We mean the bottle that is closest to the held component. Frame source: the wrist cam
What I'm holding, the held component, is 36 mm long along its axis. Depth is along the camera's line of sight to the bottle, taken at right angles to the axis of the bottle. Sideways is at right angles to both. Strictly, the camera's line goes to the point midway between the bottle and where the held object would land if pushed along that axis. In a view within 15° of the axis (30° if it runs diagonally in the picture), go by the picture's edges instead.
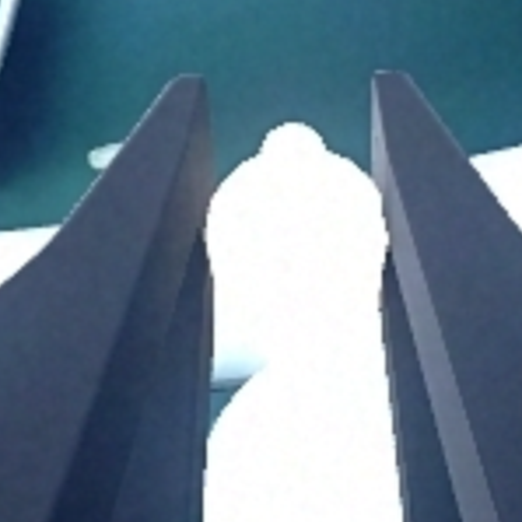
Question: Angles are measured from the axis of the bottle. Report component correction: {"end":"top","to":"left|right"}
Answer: {"end":"top","to":"left"}
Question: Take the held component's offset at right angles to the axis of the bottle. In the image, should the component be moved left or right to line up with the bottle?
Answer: Left
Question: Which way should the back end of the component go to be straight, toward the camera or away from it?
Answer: Away from the camera, by 13.3°.
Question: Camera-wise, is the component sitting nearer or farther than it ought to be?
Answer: farther
